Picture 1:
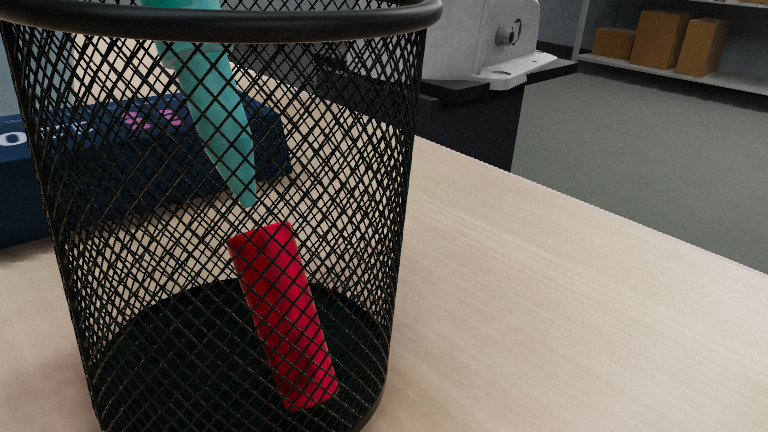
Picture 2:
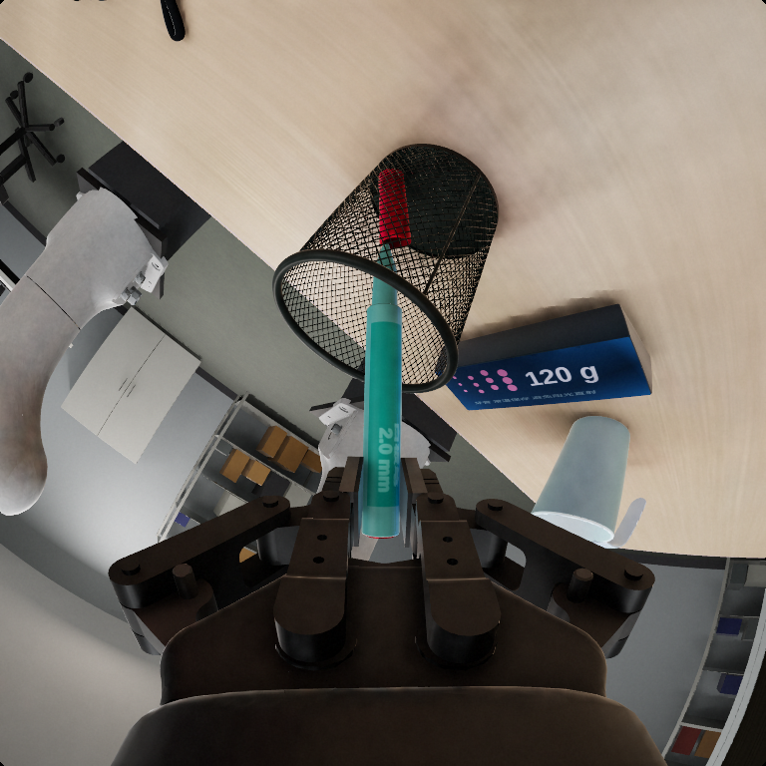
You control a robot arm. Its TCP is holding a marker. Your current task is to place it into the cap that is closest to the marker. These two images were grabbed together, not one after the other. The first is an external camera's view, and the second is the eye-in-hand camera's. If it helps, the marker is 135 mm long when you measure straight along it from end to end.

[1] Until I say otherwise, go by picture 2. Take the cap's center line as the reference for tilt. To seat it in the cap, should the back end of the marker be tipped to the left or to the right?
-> right

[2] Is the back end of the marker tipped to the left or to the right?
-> left

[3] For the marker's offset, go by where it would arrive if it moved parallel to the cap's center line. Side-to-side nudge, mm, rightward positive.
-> 4.9 mm

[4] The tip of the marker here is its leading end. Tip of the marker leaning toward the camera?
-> No

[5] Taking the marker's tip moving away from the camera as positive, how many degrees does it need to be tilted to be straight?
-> -8°

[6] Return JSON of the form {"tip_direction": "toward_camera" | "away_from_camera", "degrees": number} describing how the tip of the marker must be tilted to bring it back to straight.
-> {"tip_direction": "toward_camera", "degrees": 8}

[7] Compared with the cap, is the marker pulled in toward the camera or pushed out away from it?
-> Pulled in

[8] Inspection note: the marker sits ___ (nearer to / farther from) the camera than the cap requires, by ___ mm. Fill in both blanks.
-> Nearer to, 9.8 mm

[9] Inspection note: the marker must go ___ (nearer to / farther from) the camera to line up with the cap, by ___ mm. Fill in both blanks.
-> Farther from, 9.8 mm
